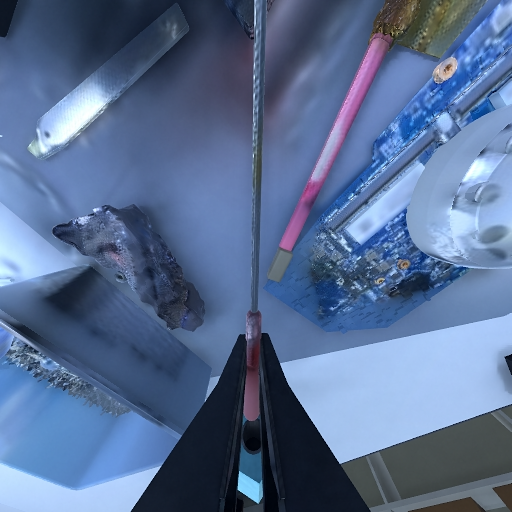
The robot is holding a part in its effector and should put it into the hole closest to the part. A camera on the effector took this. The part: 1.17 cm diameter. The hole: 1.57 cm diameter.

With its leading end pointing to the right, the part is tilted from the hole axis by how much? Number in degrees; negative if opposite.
-0.2
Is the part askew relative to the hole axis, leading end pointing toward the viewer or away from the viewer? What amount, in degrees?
toward, 1.1 deg
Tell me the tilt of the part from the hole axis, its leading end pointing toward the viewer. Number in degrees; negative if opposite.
+1.1
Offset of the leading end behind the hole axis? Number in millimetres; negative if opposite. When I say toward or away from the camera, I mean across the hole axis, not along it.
+2.0
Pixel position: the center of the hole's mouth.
[253, 434]
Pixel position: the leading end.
[251, 411]
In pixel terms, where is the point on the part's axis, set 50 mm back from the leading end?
[252, 358]
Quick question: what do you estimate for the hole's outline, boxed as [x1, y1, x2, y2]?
[242, 420, 264, 450]
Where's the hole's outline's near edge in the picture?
[253, 451]
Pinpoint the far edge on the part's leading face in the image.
[251, 402]
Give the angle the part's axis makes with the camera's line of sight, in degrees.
26.4 deg
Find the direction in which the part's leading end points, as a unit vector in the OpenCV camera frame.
[-0.02, 0.95, 0.31]
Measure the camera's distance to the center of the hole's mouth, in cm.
17.2 cm
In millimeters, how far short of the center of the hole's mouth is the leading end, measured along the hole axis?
23.0 mm
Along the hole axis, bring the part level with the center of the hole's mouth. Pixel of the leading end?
[251, 430]
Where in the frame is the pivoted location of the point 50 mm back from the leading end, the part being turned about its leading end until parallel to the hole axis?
[252, 360]
